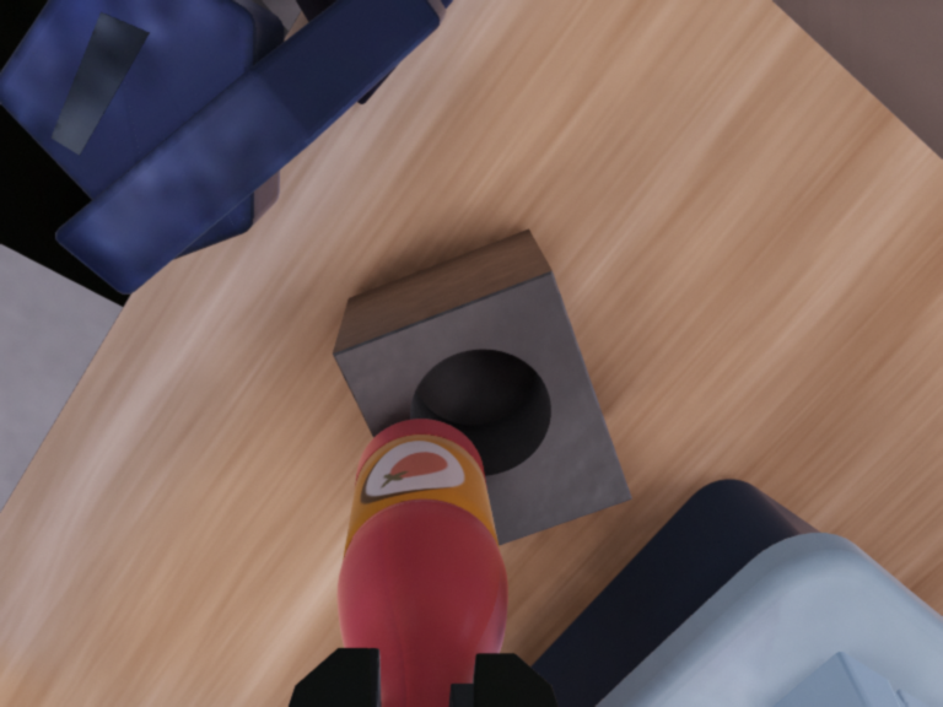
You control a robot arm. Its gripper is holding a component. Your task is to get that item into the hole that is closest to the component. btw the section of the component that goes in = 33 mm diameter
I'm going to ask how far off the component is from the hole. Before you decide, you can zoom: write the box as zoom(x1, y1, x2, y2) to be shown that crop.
zoom(160, 177, 690, 707)
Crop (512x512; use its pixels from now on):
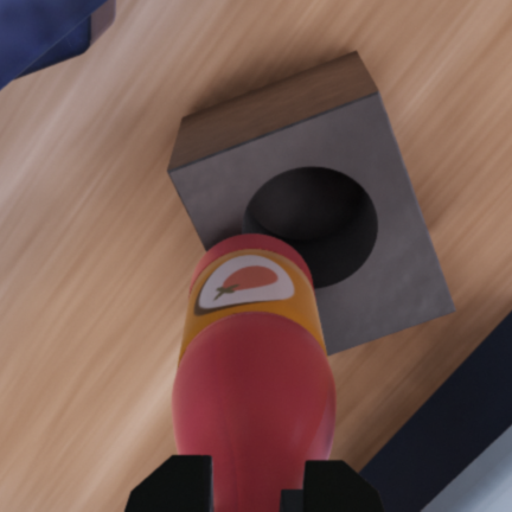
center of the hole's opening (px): [310, 229]
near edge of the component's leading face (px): [247, 231]

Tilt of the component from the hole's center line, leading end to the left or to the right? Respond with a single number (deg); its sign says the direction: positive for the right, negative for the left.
-1

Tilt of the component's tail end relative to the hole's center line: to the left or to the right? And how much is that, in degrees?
right, 1 deg
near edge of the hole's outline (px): [306, 166]
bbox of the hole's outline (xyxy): [242, 166, 377, 288]
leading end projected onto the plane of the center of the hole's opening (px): [251, 281]
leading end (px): [251, 288]
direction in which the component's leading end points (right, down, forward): [-0.07, -0.26, 0.96]

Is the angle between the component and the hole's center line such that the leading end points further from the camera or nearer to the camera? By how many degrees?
further, 7 deg
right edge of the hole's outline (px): [377, 225]
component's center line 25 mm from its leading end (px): [252, 332]

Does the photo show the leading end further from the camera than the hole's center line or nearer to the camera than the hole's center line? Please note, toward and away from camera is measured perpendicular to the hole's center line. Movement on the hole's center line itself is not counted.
further
